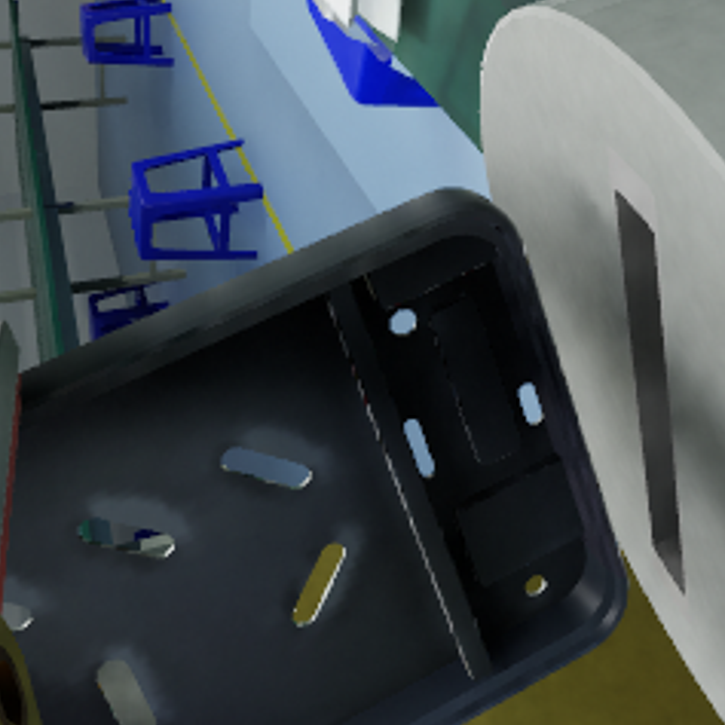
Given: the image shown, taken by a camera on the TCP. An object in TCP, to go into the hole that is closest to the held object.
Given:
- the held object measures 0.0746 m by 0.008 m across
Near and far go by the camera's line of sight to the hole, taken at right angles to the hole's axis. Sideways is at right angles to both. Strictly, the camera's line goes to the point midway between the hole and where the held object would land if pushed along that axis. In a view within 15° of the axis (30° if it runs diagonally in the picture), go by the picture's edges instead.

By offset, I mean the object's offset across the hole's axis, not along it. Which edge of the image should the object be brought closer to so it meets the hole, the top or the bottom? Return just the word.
bottom

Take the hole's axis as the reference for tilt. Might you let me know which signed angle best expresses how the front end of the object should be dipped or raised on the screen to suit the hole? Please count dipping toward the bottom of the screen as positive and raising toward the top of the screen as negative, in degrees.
+4°
